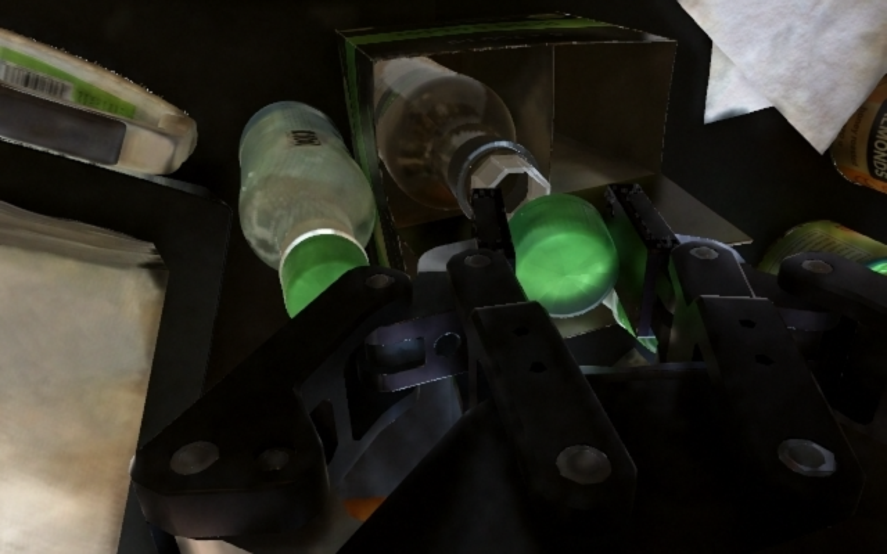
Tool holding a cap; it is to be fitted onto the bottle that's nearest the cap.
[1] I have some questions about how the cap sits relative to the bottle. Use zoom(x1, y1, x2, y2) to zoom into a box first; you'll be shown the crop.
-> zoom(400, 120, 620, 340)
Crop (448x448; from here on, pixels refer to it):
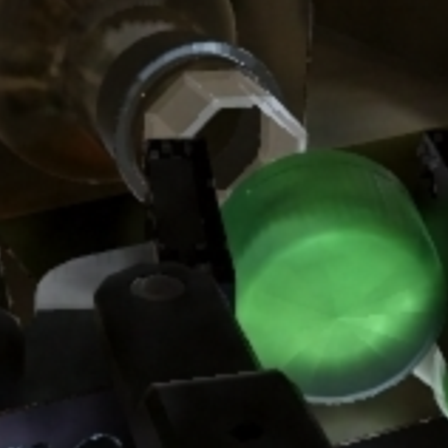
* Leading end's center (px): [313, 244]
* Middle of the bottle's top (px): [239, 165]
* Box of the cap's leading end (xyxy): [209, 148, 419, 333]
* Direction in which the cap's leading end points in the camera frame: [-0.02, -0.53, 0.85]
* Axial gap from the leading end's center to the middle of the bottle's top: 0.0237 m
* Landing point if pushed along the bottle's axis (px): [243, 182]
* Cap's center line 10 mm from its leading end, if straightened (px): [349, 276]
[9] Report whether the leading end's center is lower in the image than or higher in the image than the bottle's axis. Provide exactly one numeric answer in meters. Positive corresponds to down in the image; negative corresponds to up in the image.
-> 0.0024
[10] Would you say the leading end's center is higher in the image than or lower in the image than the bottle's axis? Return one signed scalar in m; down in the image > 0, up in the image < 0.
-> 0.0024
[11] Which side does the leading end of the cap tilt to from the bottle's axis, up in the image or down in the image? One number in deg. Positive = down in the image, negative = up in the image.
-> -7
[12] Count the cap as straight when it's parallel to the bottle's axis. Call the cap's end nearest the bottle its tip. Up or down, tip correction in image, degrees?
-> Down 7°
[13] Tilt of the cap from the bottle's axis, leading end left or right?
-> Right
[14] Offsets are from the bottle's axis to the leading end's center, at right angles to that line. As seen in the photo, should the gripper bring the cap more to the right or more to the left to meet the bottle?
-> It should bring it more to the left.
